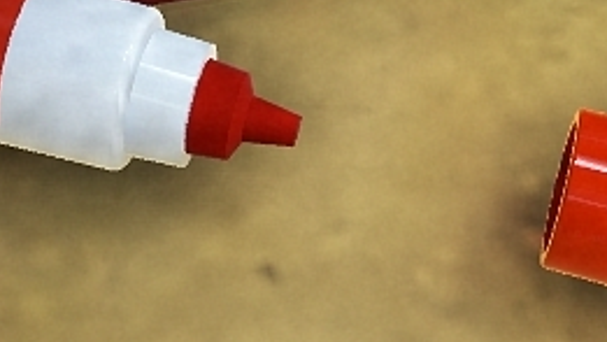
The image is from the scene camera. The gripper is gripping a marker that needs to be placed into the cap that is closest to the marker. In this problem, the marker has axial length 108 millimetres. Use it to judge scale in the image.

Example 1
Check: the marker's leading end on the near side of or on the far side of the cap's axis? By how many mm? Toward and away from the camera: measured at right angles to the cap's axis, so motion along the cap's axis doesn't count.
Unclear from this view: probably between 9.0 mm to the near side and 5.0 mm to the far side. I'd look again from closer, or from another side.
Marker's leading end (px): x=297, y=131
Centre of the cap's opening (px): x=559, y=187
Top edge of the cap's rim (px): x=575, y=121
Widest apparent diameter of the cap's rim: 134 px
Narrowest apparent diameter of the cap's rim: 10 px
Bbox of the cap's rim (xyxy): [543, 121, 576, 252]
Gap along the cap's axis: 26.7 mm
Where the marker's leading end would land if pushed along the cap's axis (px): x=559, y=194
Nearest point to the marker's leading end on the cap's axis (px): x=300, y=124
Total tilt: 1°
